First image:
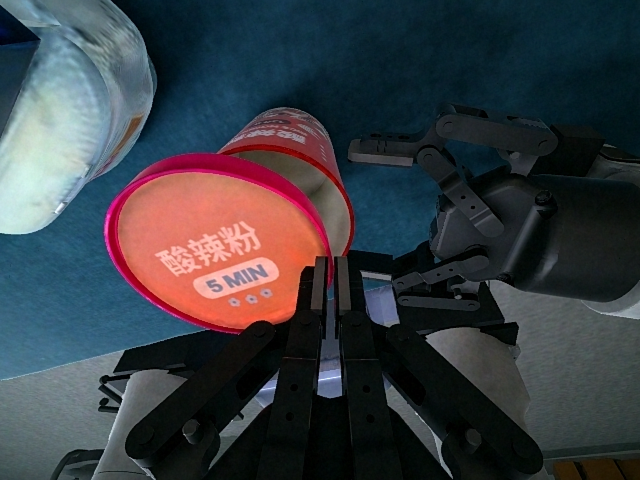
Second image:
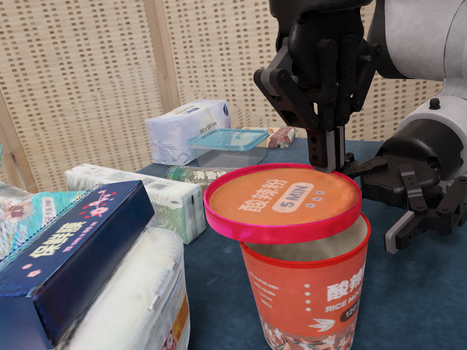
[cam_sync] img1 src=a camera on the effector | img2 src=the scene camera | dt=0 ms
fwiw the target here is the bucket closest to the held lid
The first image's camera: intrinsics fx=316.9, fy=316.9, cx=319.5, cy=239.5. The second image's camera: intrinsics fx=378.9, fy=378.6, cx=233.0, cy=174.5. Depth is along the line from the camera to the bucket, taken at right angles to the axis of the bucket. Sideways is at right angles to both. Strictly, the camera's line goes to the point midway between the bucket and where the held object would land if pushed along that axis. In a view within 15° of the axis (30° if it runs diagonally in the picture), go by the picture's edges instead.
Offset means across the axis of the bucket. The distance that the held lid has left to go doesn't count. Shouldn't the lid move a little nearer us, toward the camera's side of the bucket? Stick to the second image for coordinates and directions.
No
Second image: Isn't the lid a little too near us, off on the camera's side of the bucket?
Yes
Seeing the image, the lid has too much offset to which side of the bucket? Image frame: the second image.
The left
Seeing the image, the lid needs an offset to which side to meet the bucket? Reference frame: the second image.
The right
